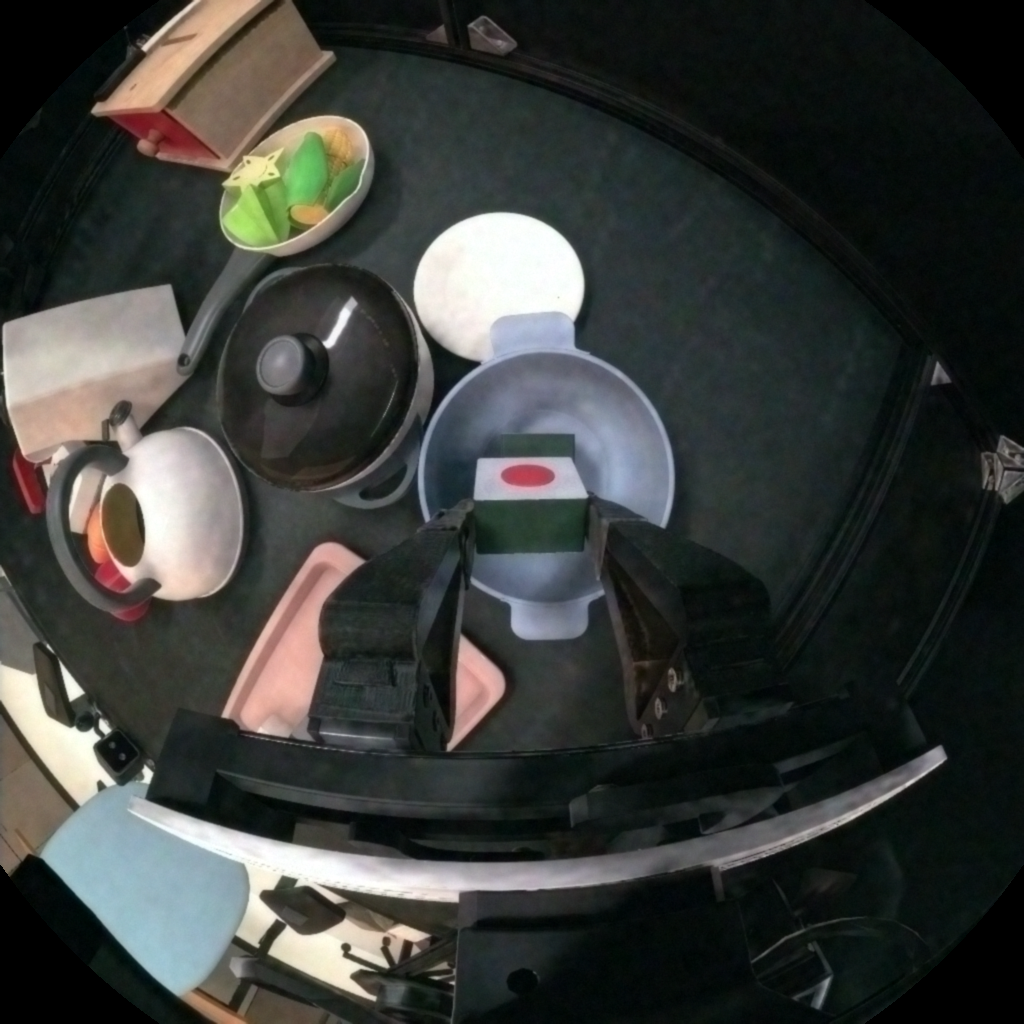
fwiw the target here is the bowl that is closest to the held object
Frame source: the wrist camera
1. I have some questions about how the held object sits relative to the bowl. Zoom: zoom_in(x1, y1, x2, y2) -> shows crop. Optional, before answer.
zoom_in(380, 310, 870, 800)
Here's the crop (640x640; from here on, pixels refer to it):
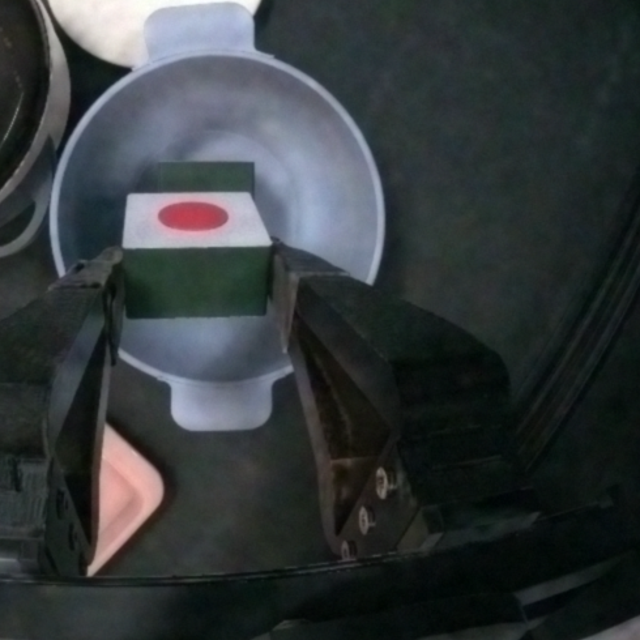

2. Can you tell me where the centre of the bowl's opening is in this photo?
[220, 220]

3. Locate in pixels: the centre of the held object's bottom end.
[188, 224]

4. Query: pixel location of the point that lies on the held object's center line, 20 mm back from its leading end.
[192, 254]

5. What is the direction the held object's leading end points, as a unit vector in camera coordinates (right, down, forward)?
[-0.03, -0.47, 0.88]

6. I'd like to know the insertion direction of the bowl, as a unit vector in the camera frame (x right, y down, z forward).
[0.04, -0.12, 0.99]

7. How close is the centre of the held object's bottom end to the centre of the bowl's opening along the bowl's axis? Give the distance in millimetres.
Can't tell exactly from nearly end-on: probably 17 to 37 mm. A side view would help.

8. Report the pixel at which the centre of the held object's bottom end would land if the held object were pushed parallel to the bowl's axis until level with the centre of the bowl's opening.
[189, 220]

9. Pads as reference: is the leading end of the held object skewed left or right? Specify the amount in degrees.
1.3° left

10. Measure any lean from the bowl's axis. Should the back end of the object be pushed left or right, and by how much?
Left, 3.6°

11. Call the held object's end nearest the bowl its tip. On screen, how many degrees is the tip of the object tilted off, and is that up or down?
21.1°, up
